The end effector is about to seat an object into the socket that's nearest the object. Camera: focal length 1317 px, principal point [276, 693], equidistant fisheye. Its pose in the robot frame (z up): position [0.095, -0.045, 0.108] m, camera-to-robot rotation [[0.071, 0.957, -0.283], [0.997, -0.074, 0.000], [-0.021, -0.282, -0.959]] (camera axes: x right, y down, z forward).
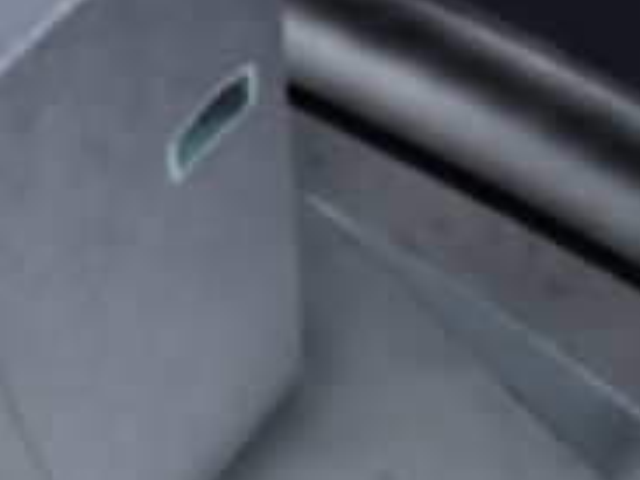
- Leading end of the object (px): [301, 194]
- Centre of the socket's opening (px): [212, 118]
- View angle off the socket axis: 64°
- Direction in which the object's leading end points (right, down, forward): [-0.76, -0.64, 0.09]
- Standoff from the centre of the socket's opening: 12.4 mm
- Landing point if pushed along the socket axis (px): [160, 117]
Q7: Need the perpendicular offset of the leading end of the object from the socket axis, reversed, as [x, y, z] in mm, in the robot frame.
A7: [-4.2, 3.6, -5.3]
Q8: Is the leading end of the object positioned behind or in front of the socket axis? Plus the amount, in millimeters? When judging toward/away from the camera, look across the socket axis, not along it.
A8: 7.4 mm in front
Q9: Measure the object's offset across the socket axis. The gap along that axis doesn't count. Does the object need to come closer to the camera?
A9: No.
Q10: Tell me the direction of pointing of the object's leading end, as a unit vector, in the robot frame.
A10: [-0.69, -0.71, 0.11]
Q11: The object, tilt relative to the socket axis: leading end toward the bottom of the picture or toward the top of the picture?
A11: Up
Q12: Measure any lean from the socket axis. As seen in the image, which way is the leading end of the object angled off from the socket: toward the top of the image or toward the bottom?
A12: top
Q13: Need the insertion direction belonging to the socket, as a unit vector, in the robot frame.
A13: [-0.65, -0.76, 0.00]
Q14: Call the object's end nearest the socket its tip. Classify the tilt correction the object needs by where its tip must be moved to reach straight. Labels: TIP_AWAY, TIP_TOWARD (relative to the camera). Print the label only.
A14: TIP_AWAY
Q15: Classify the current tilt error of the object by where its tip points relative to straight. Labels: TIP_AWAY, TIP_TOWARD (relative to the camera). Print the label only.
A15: TIP_TOWARD
